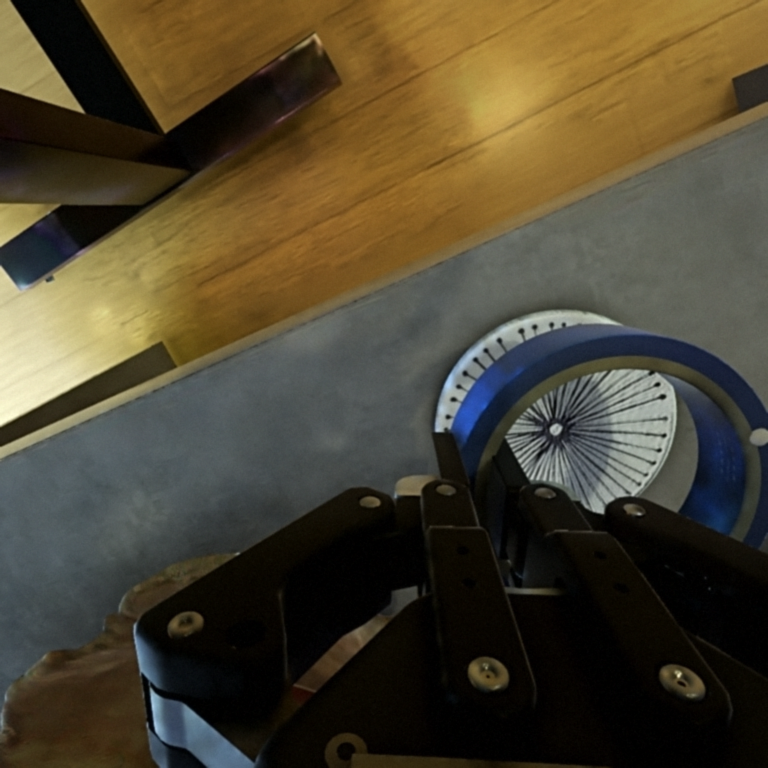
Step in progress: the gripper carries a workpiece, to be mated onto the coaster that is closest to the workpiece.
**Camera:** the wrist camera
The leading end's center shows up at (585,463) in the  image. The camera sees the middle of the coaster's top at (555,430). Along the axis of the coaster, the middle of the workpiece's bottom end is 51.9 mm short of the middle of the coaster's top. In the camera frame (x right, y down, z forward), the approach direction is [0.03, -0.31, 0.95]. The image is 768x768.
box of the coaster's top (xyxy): [436, 312, 677, 533]
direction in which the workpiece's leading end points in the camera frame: [0.01, -0.21, 0.98]
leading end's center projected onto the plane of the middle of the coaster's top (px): (544,409)
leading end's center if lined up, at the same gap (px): (598,490)
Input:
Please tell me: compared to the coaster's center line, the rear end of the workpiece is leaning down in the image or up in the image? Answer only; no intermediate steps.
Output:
up
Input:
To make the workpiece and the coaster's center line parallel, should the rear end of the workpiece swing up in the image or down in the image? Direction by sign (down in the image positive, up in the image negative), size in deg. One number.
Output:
6
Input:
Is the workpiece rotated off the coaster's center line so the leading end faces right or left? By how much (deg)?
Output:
left, 1 deg
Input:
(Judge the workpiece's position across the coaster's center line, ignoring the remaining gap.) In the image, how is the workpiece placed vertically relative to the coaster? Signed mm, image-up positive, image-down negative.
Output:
+10.0 mm
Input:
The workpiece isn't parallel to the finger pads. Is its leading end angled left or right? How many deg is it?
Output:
0 deg
